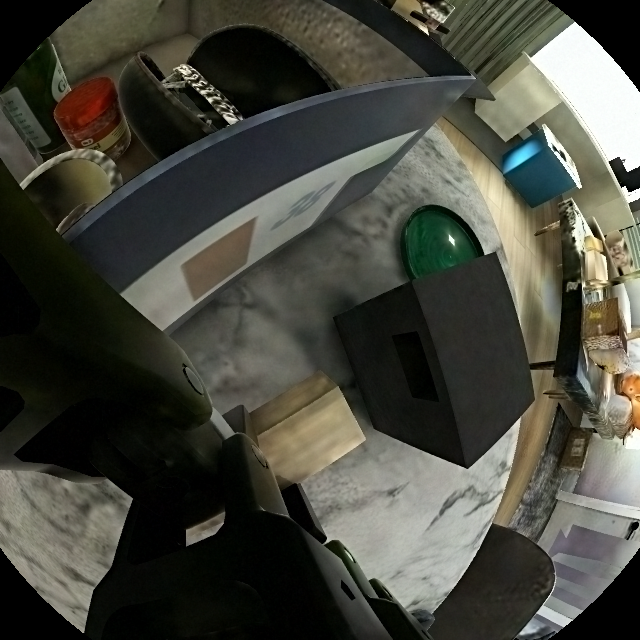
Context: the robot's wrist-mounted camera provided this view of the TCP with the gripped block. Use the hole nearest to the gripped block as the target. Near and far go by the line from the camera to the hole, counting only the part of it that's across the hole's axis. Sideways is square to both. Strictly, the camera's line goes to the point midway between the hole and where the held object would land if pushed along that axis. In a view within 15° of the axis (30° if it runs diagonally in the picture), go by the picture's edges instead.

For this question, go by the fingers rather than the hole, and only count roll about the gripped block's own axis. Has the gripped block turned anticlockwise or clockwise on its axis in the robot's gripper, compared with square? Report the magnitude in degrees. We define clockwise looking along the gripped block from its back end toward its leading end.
11° clockwise
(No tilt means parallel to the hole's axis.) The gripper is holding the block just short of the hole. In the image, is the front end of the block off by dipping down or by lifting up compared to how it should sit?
up
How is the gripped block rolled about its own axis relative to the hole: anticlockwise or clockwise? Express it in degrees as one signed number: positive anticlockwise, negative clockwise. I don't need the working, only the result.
-18
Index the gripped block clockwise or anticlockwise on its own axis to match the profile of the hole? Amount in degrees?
18° anticlockwise
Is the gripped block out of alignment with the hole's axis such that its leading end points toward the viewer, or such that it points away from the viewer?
toward
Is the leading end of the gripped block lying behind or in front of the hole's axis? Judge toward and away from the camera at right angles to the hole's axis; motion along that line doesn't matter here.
in front
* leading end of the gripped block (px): (343, 405)
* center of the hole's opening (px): (415, 367)
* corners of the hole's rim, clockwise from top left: (391, 335), (417, 331), (439, 402), (412, 397)
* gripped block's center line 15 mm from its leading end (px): (305, 430)
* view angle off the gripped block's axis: 82°
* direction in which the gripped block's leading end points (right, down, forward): [0.84, -0.49, 0.24]
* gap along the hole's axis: 32.6 mm
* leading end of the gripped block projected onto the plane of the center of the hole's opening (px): (417, 367)
